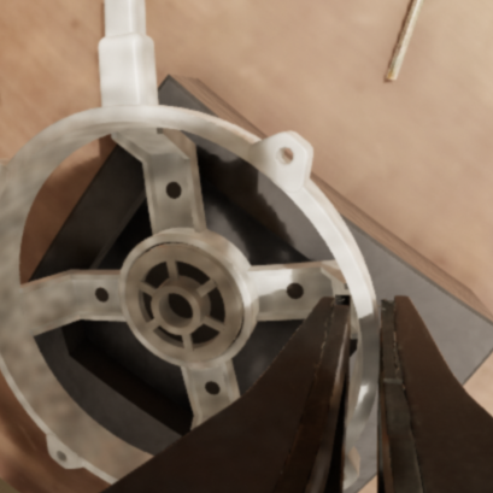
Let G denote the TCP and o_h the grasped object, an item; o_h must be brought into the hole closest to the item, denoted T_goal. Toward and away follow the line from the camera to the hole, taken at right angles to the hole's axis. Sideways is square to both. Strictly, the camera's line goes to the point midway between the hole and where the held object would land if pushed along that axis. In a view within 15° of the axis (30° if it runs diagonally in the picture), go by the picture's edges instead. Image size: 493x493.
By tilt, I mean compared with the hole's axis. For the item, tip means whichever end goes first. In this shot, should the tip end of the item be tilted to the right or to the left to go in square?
It should be tilted to the left.
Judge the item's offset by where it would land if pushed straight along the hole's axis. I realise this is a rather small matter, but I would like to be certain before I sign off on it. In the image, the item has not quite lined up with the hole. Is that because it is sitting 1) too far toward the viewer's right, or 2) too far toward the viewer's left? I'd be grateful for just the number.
2
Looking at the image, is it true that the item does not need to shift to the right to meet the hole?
No
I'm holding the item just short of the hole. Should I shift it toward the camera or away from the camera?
I should shift it away from the camera.
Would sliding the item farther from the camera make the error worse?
No
